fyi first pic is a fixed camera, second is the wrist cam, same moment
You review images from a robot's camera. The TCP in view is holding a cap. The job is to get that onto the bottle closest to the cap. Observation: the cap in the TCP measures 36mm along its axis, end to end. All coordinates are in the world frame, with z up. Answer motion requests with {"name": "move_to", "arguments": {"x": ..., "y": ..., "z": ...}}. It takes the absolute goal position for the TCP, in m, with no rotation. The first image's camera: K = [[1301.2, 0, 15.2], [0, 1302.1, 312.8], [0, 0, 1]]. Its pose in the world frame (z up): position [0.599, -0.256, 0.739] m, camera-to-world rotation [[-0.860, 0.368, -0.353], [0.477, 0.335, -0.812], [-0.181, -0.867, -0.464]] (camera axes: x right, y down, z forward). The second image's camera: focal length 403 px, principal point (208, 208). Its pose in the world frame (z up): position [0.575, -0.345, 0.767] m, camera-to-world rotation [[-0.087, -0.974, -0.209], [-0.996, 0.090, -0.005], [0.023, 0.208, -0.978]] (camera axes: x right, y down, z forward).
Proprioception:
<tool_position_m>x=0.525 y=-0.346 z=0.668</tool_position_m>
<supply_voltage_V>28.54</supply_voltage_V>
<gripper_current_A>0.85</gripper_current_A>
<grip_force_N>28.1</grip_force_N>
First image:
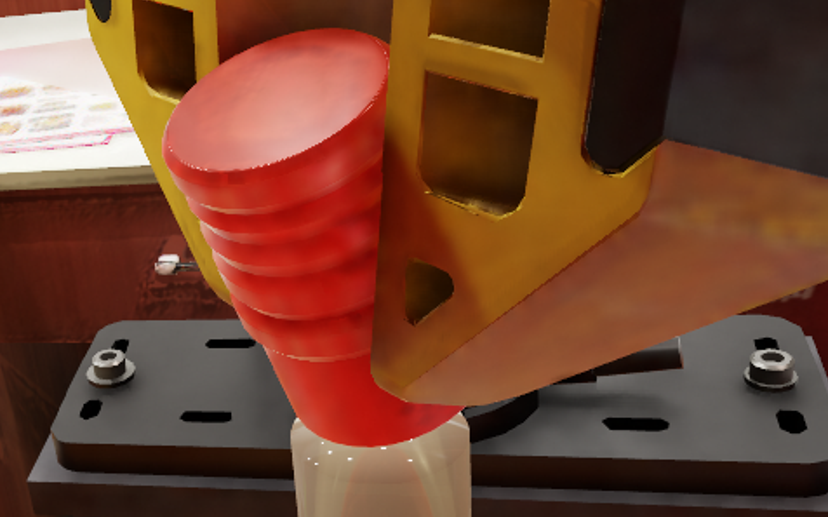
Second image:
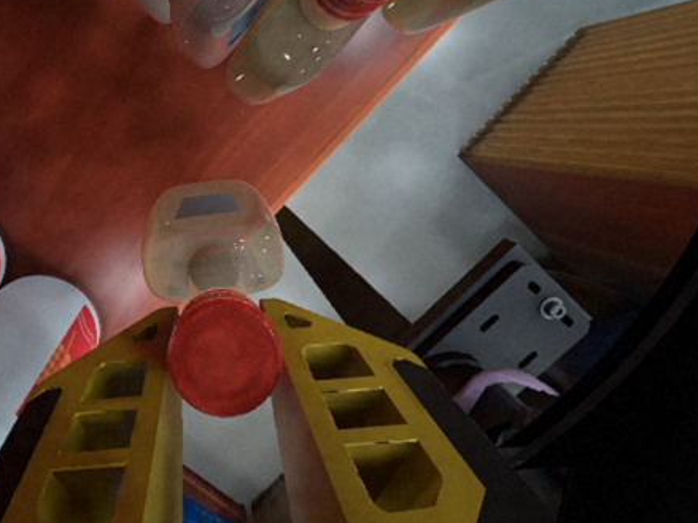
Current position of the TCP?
x=0.525 y=-0.346 z=0.668
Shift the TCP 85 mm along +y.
{"name": "move_to", "arguments": {"x": 0.525, "y": -0.261, "z": 0.668}}
